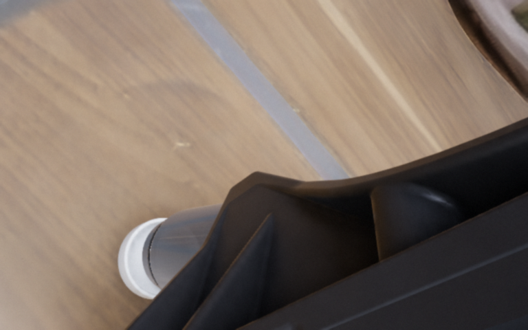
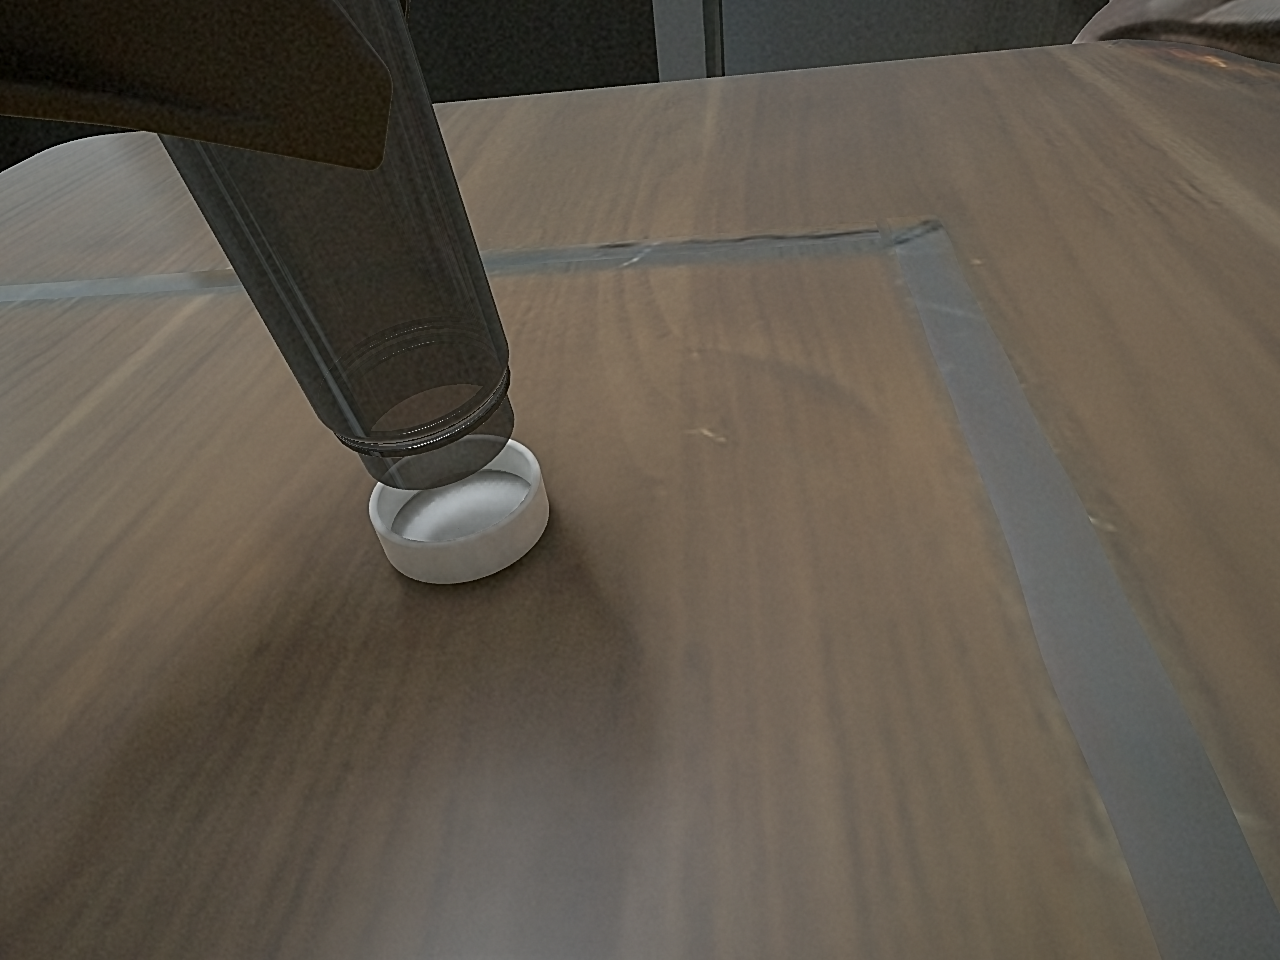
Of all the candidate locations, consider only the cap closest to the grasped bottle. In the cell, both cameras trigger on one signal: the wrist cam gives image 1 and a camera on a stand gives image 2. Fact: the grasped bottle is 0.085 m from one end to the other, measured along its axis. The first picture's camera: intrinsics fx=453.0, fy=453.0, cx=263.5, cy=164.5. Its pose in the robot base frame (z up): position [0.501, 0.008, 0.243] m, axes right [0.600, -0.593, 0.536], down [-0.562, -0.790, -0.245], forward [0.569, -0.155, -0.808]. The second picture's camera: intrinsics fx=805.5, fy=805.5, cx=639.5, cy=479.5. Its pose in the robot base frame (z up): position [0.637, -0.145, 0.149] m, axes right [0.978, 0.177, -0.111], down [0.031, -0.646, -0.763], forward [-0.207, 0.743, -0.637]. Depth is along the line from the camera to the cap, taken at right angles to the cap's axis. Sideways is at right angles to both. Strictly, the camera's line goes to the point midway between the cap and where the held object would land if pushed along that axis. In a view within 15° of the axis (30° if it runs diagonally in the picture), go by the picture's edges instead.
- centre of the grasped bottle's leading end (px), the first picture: (176, 254)
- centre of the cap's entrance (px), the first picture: (164, 257)
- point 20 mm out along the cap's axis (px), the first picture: (182, 253)
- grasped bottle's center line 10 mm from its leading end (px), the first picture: (187, 254)
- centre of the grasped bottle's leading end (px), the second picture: (438, 433)
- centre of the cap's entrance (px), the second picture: (454, 485)
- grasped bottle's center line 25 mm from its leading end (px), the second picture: (392, 328)
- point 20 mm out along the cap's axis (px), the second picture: (427, 405)
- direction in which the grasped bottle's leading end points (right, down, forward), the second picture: [0.14, 0.69, 0.71]
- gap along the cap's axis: 13 mm
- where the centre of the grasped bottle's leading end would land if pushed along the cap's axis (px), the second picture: (456, 485)
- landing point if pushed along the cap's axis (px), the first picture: (165, 257)

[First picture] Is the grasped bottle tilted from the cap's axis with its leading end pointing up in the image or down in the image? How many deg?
6° up

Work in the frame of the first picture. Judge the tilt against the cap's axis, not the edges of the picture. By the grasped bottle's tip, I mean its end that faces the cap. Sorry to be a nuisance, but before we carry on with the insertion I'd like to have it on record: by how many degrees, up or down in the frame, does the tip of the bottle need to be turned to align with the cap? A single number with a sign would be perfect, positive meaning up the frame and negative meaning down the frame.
-6°

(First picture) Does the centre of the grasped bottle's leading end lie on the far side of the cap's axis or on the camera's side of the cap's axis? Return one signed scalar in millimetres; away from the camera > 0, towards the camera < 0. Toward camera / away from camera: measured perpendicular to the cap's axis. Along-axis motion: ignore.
0

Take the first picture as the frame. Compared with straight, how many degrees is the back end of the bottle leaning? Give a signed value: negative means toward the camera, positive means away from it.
+2°

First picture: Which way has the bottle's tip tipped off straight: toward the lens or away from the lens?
Toward the lens, by 2°.

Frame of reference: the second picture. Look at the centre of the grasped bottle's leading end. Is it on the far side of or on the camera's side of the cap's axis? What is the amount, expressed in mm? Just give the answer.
0 mm
